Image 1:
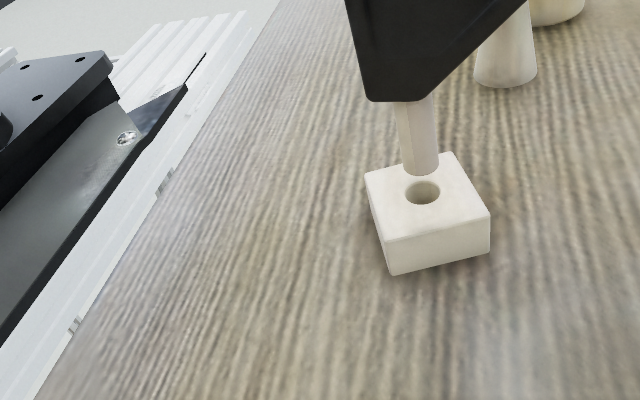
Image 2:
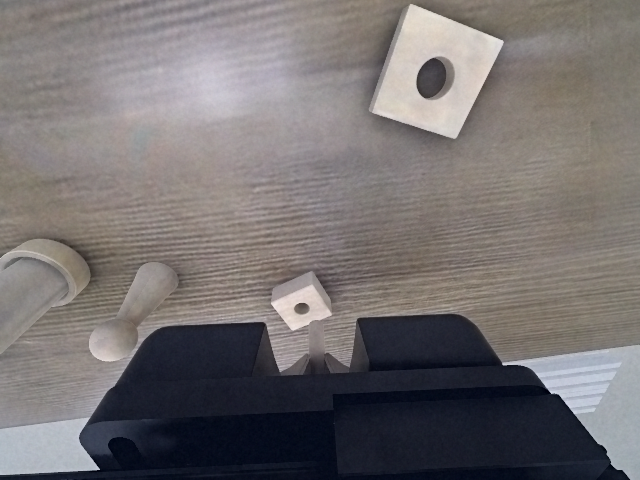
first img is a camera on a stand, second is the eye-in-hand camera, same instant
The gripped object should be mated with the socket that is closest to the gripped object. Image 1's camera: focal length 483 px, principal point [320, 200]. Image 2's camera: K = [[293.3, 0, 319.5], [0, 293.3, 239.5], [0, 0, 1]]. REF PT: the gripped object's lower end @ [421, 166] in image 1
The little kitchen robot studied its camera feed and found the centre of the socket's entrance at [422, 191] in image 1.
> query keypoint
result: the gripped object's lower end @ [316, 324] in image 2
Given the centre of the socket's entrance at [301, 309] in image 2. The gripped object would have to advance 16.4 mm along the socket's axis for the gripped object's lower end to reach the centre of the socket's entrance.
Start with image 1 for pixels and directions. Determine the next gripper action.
Move the gripped object 8.8 mm farther from the camera. Then slide it straight in.
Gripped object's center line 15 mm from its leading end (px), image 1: [414, 114]
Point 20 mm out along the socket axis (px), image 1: [416, 134]
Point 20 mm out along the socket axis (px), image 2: [301, 333]
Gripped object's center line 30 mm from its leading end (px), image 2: [317, 370]
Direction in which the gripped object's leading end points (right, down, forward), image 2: [-0.03, -0.51, 0.86]
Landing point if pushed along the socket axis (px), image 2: [315, 305]
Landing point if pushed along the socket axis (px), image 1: [426, 213]
